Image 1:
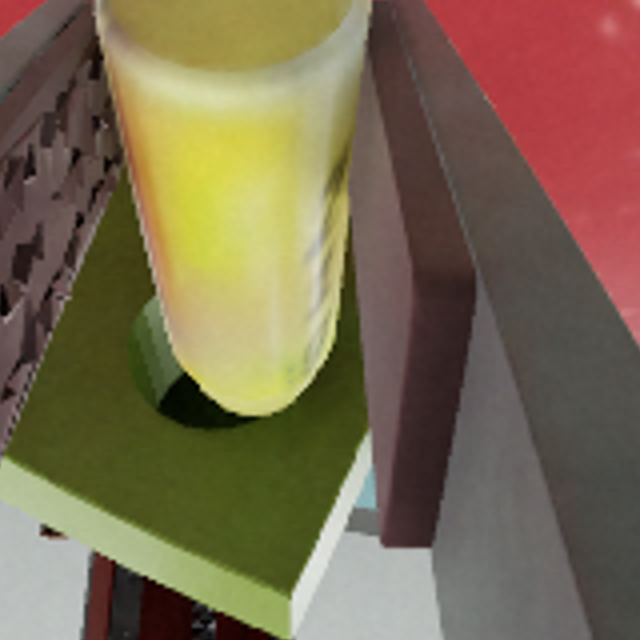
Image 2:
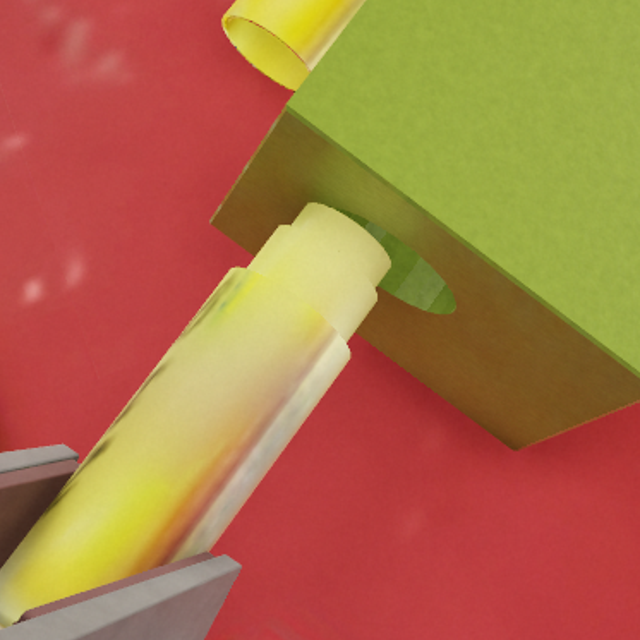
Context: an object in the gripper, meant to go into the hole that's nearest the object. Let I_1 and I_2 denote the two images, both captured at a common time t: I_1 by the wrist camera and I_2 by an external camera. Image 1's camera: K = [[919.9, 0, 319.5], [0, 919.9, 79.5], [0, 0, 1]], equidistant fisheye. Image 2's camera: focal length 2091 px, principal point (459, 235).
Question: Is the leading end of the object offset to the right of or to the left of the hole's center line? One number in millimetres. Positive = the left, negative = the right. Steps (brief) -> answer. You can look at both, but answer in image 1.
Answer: Leading end at (254, 365), hole at (213, 348)
Gap along the axis ≈ 0.4 mm
Pushed straight in, it lands at (254, 366)
Its miss has a component of 38.4 px to the right
Scale that way ≈ 6.26 px/mm
Offset = 38.4 / 6.26 = 6.1 mm
Final answer: -6.1

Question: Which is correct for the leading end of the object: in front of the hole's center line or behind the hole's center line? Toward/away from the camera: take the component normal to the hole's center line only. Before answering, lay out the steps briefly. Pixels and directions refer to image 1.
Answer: Image 1: leading end at (254, 365), hole at (213, 348)
Image 2: leading end at (348, 236), hole at (385, 261)
Let g be the gap along the axis, d the offset away from image 1's camera, and s the offset to the right in image 1
s ≈ 6.1 mm
In image 1 it looks -3.7 mm out along the axis: 0.42 g + 0.91 d - 0.04 s = -3.7
In image 2 it looks 0.3 mm out along the axis: 0.96 g + 0.26 d + 0.14 s = 0.3
Solving: g = 0.5 mm, d = -4.0 mm
Final answer: In front

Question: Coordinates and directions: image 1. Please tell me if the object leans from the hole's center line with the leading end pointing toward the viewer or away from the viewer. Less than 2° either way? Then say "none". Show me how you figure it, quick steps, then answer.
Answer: If it were straight, the object would be seen about 24° from end-on
It's seen about 23° from end-on
Its tail end leans 24 - 23 = 1° toward the viewer, so its leading end points away from the viewer
Final answer: none
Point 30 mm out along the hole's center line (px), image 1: (198, 255)
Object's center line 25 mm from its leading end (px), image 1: (249, 293)
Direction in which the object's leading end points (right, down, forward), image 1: [-0.03, 0.65, 0.76]
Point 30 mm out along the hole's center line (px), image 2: (279, 406)
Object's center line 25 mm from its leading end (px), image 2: (258, 356)
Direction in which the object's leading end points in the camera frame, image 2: [0.56, -0.77, 0.33]
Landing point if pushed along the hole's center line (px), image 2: (349, 234)

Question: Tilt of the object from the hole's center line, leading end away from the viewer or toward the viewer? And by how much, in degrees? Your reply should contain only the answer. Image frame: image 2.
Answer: 0°
